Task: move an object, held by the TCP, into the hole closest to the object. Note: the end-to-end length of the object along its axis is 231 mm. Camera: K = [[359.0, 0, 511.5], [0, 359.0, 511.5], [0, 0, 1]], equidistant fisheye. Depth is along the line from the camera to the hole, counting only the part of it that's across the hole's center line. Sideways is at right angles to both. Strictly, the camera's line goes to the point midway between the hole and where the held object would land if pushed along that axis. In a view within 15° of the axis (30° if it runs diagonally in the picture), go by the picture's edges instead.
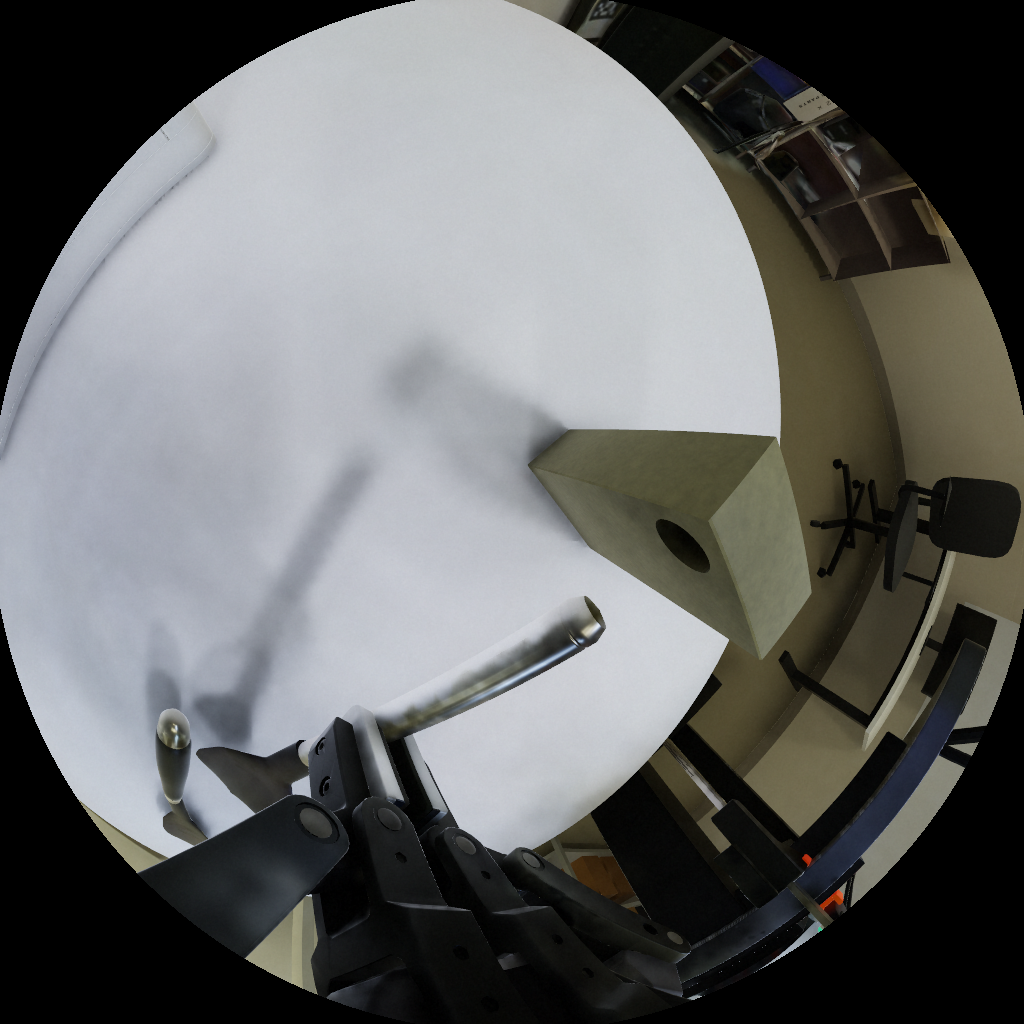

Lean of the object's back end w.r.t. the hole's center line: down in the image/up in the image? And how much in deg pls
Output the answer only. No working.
Up, 8°
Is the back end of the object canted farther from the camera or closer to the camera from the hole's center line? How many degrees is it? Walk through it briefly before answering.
If it were straight, the object would be seen about 86° from end-on
It's seen about 98° from end-on
Its back end leans 98 - 86 = 12° farther from the camera, so its leading end points closer to the camera
So: Farther, 12°
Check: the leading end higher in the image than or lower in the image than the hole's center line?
Higher
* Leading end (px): (599, 609)
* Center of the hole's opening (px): (682, 546)
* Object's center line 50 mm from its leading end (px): (426, 712)
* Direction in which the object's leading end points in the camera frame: [0.77, -0.61, -0.18]
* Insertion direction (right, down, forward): [0.75, -0.65, 0.07]
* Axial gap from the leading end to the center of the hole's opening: 21.7 mm
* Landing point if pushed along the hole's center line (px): (673, 536)
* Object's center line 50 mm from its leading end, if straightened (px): (419, 749)
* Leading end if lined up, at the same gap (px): (608, 619)
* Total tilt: 15°
